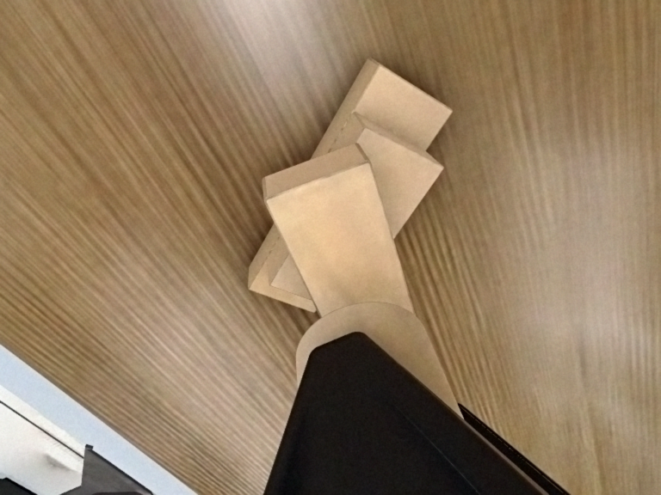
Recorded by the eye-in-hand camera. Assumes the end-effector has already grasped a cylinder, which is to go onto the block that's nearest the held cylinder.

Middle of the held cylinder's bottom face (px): (361, 350)
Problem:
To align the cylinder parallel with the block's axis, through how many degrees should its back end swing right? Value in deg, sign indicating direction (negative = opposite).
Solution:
2
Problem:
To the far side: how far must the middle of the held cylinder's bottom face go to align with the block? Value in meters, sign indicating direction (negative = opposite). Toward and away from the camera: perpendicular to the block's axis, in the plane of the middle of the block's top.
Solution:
0.003
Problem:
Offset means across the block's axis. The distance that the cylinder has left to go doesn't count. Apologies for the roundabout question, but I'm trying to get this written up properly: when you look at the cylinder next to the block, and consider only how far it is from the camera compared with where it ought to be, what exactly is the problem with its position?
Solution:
It's too close to the camera
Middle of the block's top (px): (349, 267)
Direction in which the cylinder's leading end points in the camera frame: [-0.12, -0.54, 0.83]
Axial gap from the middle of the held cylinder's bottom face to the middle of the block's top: 0.036 m
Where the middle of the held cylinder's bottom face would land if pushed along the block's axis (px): (334, 262)
